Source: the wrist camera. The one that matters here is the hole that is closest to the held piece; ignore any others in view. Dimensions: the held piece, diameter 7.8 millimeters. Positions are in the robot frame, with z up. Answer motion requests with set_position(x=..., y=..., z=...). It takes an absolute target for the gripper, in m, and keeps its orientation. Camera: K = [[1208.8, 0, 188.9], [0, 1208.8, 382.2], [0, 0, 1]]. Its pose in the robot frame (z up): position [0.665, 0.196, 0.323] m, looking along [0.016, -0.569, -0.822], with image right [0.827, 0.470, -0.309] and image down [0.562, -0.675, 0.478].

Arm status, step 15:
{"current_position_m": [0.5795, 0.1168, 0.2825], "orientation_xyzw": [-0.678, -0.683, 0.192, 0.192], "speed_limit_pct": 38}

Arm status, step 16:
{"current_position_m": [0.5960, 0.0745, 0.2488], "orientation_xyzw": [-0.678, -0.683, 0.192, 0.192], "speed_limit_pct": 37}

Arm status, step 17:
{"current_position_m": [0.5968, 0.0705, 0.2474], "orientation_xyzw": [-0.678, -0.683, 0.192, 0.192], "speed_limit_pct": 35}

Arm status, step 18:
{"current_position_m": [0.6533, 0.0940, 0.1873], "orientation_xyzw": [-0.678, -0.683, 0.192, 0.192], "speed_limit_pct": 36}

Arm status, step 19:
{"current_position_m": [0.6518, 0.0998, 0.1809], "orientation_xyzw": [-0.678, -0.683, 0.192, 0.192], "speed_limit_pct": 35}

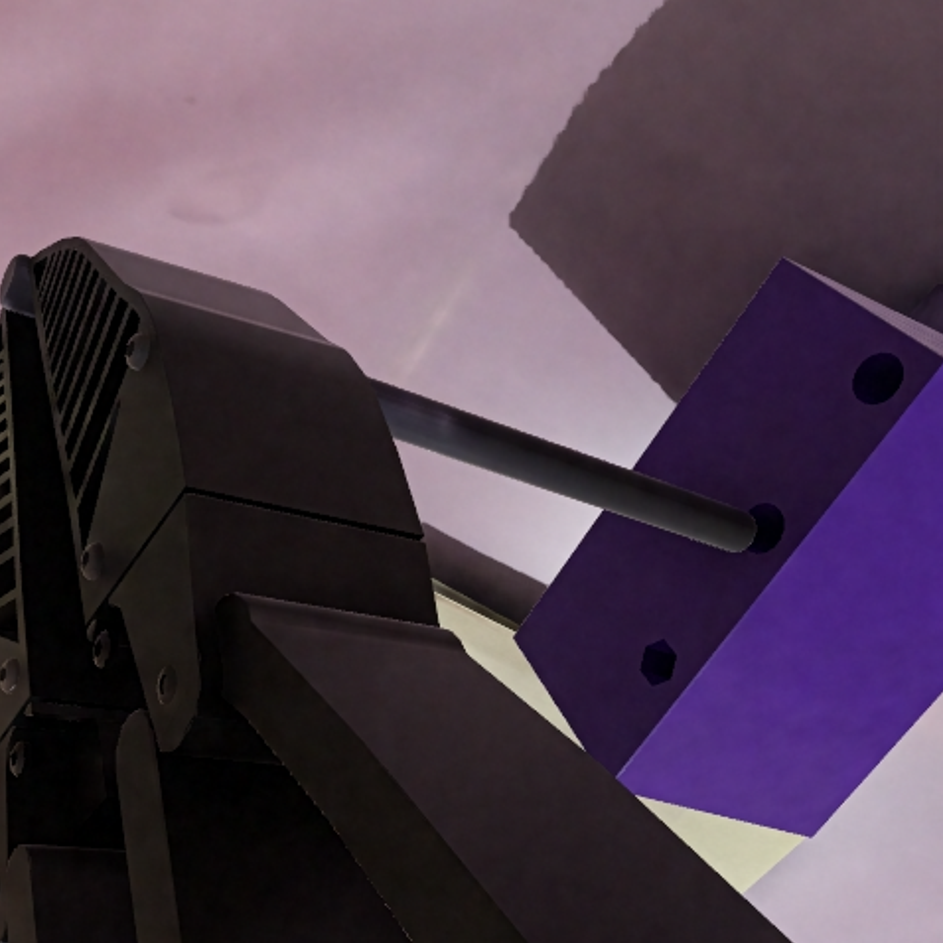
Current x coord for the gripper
0.6518 m
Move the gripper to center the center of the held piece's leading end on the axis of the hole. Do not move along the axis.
set_position(x=0.6509, y=0.1007, z=0.1789)
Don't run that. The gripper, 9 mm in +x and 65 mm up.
set_position(x=0.6608, y=0.0998, z=0.2459)
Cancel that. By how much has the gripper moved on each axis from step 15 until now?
[0.0723, -0.0170, -0.1016]
